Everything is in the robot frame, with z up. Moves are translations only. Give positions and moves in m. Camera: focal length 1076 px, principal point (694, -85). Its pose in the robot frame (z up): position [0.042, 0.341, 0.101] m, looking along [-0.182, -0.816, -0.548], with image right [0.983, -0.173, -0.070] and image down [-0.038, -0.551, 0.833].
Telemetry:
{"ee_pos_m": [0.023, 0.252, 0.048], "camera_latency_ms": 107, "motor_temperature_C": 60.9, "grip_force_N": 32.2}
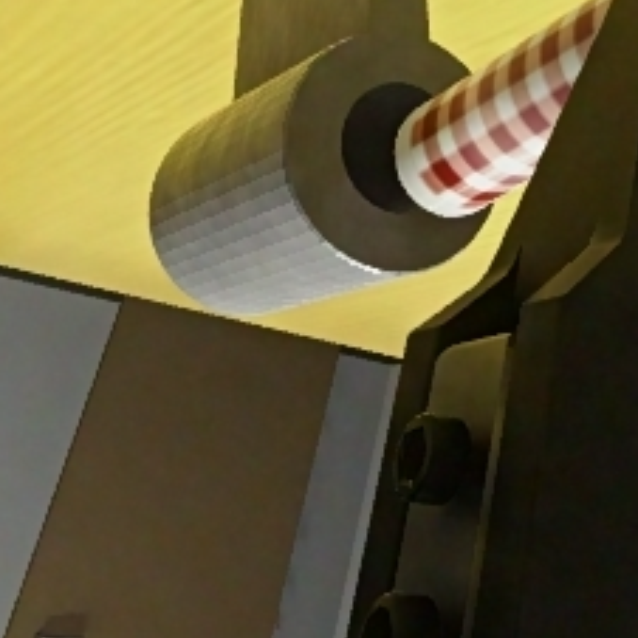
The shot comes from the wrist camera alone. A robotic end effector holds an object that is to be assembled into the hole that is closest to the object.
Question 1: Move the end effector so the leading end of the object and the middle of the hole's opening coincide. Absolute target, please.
[0.014, 0.244, 0.043]
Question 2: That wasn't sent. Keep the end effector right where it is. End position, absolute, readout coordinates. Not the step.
[0.023, 0.252, 0.048]
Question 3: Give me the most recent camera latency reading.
107 ms
